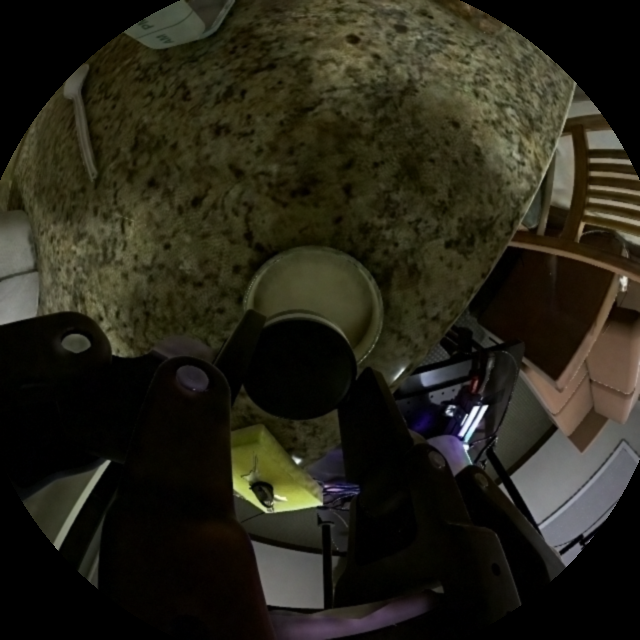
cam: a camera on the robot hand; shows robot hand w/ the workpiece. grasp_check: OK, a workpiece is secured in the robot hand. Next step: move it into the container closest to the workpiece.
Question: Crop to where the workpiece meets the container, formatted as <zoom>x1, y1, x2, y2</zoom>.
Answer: <zoom>210, 190, 450, 430</zoom>
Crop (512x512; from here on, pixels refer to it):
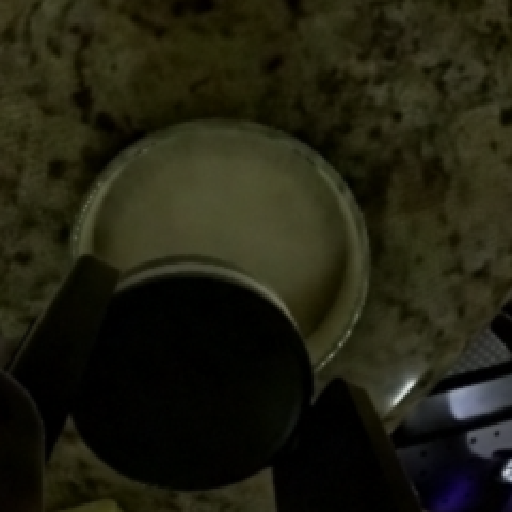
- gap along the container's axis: 34.3 mm

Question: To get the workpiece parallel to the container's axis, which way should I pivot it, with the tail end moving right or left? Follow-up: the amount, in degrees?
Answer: left, 6°
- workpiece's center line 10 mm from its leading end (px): (189, 389)
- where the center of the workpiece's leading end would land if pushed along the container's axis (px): (196, 290)
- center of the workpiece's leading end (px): (187, 360)
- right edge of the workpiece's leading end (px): (295, 364)
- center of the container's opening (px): (218, 277)

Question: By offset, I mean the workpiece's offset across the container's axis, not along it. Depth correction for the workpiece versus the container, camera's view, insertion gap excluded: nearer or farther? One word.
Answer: nearer
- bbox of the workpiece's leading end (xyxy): [76, 253, 296, 448]

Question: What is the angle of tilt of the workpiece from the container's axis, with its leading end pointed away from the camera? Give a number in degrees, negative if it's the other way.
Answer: 2
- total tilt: 6°
